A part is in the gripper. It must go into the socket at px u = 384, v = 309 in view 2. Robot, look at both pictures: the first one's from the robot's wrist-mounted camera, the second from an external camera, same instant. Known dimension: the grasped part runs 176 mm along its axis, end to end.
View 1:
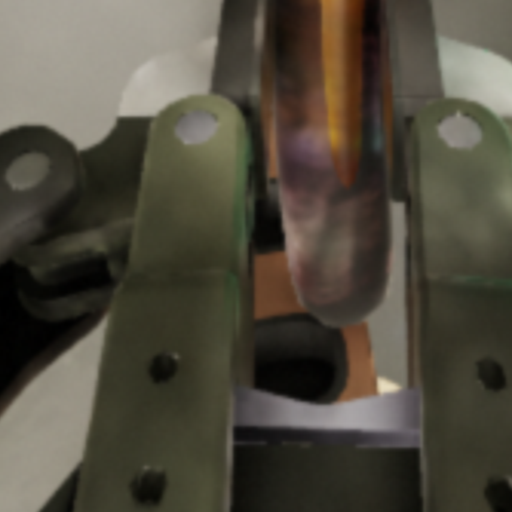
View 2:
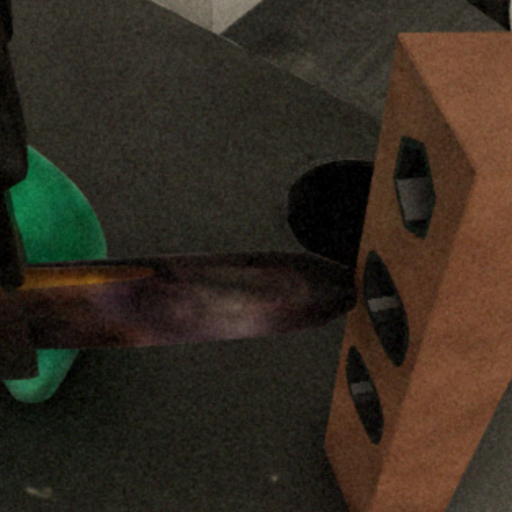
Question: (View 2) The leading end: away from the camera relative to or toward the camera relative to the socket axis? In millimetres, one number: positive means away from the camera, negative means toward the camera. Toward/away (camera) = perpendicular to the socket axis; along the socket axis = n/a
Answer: 15.7
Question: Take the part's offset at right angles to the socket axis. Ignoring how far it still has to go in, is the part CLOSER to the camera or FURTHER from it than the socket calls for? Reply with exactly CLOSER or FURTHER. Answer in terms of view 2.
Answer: FURTHER
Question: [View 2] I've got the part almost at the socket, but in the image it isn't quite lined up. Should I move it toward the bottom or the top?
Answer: bottom
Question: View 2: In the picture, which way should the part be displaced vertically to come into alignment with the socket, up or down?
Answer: Down
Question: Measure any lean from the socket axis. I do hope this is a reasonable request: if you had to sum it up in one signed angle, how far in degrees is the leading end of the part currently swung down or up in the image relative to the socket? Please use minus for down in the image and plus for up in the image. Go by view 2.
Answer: -6°
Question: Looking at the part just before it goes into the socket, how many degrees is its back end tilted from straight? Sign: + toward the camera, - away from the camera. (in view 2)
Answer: -3°
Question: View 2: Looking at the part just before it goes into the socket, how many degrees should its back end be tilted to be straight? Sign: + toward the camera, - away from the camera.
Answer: +3°
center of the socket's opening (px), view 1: (279, 365)
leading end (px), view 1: (343, 309)
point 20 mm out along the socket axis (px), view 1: (263, 304)
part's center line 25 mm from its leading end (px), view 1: (341, 232)
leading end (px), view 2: (351, 288)
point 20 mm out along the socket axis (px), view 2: (306, 321)
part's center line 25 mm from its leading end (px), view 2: (254, 291)
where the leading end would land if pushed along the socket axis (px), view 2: (359, 286)
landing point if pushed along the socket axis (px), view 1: (344, 316)
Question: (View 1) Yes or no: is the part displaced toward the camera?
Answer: No
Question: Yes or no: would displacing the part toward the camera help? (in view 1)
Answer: Yes
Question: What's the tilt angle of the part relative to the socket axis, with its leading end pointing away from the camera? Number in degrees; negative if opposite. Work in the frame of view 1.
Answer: 2
